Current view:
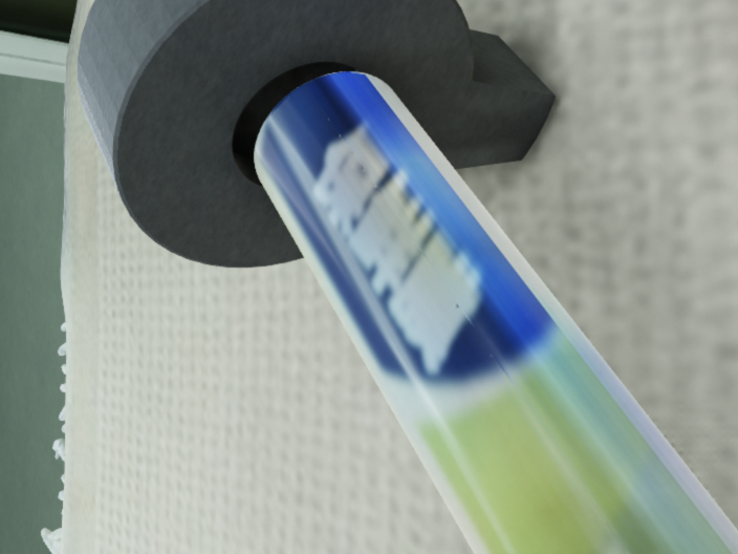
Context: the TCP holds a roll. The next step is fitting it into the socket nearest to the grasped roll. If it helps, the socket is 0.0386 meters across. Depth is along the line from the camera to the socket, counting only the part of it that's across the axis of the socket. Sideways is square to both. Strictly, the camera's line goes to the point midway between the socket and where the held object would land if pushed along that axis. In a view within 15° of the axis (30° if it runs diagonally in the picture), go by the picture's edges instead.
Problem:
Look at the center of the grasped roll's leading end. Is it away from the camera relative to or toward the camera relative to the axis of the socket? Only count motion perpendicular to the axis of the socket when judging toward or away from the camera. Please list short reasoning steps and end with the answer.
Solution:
Leading end at (326, 135), socket at (306, 128)
Gap along the axis ≈ 8.7 mm
Pushed straight in, it lands at (311, 114)
Its miss has a component of 9.1 px toward the camera
Scale that way ≈ 2.93 px/mm
Offset = 9.1 / 2.93 = 3.1 mm
Answer: toward
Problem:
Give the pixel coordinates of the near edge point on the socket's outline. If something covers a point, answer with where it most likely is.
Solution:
(272, 79)
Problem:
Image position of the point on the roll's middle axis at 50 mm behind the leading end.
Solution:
(423, 280)
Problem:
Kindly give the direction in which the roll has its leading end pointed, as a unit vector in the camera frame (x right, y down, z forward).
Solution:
[-0.43, -0.67, 0.61]
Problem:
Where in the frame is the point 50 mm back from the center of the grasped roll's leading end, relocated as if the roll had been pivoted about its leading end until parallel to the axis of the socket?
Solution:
(424, 281)
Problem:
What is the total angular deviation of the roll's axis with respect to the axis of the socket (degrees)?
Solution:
1°
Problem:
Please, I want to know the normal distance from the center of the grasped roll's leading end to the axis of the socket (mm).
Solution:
4.4 mm
